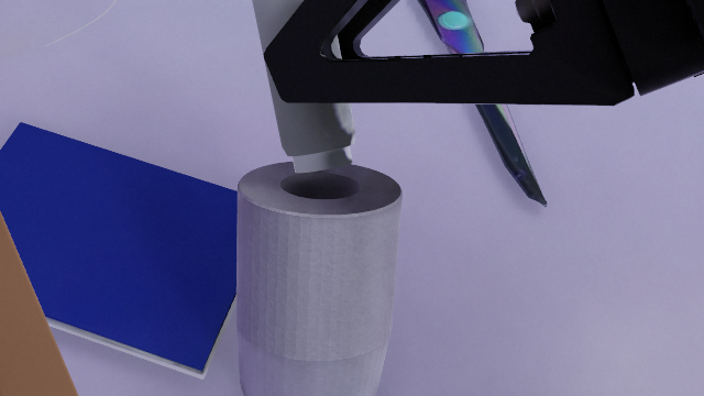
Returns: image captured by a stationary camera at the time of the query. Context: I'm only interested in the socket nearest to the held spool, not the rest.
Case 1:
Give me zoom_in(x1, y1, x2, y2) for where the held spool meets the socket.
zoom_in(180, 0, 470, 290)
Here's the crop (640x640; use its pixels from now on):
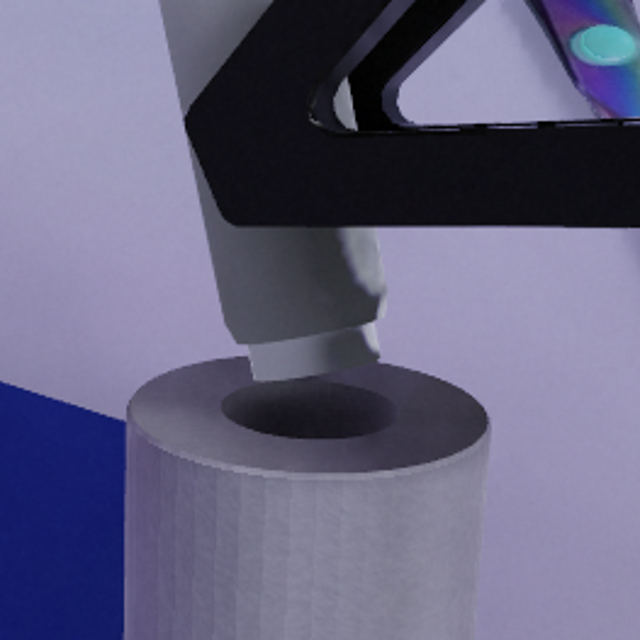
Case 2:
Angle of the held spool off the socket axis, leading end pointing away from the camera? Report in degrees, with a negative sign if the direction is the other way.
-12
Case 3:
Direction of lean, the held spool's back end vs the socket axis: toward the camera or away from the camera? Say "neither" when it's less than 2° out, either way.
Away
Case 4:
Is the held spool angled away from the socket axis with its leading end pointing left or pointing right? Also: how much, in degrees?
14° right
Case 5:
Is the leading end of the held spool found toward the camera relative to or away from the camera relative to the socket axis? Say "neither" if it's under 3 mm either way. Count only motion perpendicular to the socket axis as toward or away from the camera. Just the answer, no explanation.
neither
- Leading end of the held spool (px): [317, 369]
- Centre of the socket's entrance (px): [310, 408]
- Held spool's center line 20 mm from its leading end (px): [283, 193]
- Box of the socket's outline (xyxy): [220, 380, 398, 439]
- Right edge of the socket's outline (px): [399, 412]
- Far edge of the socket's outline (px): [311, 380]
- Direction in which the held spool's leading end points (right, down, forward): [0.19, 0.97, 0.14]
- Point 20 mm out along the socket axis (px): [317, 236]
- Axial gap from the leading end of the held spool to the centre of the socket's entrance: 4.8 mm
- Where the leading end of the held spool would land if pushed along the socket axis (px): [315, 410]
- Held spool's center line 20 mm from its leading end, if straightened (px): [325, 195]
